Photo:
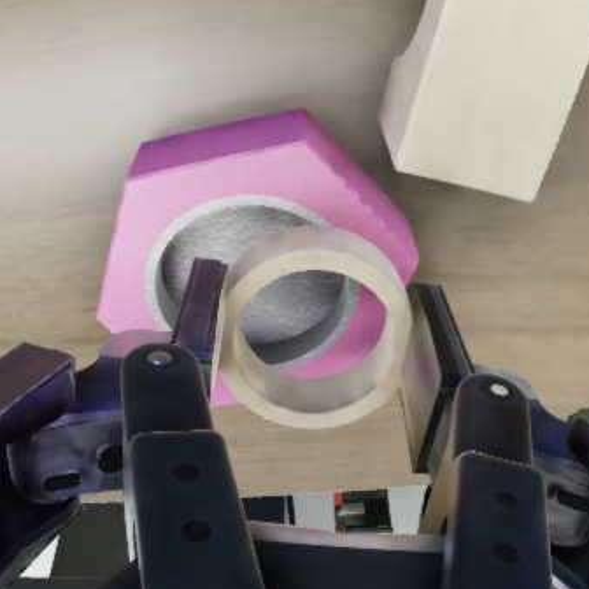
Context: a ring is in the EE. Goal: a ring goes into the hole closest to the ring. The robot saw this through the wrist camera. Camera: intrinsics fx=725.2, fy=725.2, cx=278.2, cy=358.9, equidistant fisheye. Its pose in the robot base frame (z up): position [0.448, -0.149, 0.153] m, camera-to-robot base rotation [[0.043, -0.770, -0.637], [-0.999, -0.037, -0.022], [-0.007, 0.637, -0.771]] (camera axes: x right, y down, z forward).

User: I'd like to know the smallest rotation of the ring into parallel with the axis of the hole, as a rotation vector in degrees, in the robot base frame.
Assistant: [1, -10, 0]
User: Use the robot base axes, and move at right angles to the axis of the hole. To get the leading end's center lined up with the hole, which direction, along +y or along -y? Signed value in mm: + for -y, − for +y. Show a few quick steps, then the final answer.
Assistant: Move right ≈ -13.4 mm, along [0.04, -1.00, 0.00]
Move farther from the camera ≈ -2.0 mm, along [-1.00, -0.04, 0.00]
y: -13.4 × -1.0 + -2.0 × -0.04 = 13.5 mm
Final answer: -13.5
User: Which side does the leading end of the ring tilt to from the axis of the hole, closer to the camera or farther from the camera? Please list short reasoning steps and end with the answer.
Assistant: If it were straight, the ring would be seen about 36° from end-on
It's seen about 26° from end-on
Its tail end leans 36 - 26 = 10° closer to the camera, so its leading end points farther from the camera
Final answer: Farther
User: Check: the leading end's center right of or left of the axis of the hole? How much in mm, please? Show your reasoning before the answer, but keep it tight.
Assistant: Leading end at (312, 313), hole at (251, 291)
Gap along the axis ≈ 5.2 mm
Pushed straight in, it lands at (311, 299)
Its miss has a component of 60.3 px right
Scale that way ≈ 4.51 px/mm
Offset = 60.3 / 4.51 = 13.4 mm
Final answer: Right, 13.4 mm
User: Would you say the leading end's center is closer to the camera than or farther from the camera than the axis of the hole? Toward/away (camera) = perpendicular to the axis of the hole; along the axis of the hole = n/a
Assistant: Farther
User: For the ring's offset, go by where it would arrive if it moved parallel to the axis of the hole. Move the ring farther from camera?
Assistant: No
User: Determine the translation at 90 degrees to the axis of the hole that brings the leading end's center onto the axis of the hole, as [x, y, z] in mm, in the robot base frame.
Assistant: [1.5, 13.5, 0.0]
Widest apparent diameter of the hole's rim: 194 px
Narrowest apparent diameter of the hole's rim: 160 px
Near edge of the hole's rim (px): (249, 204)
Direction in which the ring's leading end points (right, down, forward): [0.02, -0.49, 0.87]
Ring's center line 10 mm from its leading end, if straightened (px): (314, 341)
